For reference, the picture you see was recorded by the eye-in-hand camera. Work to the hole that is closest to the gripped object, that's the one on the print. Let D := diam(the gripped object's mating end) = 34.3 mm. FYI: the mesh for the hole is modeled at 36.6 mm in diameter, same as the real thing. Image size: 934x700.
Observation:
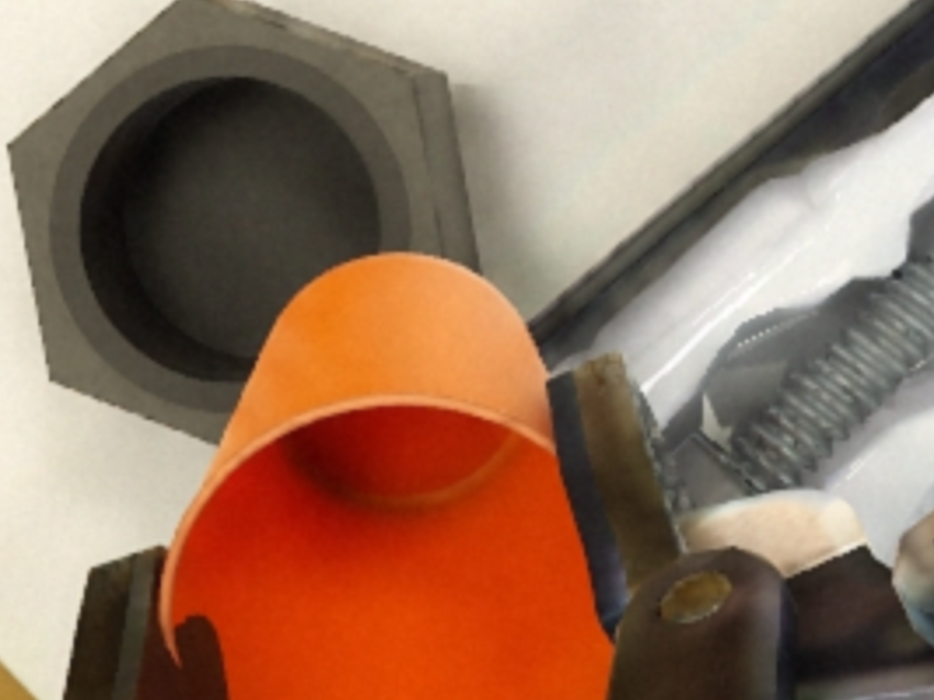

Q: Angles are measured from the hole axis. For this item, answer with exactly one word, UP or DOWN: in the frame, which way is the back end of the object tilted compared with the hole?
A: DOWN
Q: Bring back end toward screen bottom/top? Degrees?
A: Toward screen top, 14°
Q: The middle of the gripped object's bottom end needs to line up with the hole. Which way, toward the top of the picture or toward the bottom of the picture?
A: up
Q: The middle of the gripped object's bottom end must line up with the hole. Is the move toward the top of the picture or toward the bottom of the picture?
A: up
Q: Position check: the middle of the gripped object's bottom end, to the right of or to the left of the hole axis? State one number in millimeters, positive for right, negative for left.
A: 23
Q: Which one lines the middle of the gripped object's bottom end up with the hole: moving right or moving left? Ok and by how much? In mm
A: left, 23 mm
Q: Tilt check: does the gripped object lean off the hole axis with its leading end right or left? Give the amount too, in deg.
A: left, 6°
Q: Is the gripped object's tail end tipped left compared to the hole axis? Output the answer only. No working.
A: no
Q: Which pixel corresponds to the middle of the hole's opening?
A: (228, 230)
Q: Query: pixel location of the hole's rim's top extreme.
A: (227, 75)
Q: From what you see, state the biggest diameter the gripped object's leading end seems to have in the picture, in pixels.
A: 279 px
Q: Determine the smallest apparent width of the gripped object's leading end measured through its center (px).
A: 257 px
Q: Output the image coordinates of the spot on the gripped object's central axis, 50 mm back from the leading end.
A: (397, 611)
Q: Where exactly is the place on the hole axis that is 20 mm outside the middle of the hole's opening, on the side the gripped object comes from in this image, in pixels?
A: (192, 244)
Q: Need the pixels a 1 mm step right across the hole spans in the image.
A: 8.3
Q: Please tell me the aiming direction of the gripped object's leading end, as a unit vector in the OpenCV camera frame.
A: [-0.01, -0.32, 0.95]
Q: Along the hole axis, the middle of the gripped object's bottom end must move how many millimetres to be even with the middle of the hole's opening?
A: Hard to tell from nearly end-on: probably 19 to 46 mm. A look from the side would help.
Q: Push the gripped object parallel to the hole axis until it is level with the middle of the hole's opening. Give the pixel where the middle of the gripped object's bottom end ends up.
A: (422, 351)
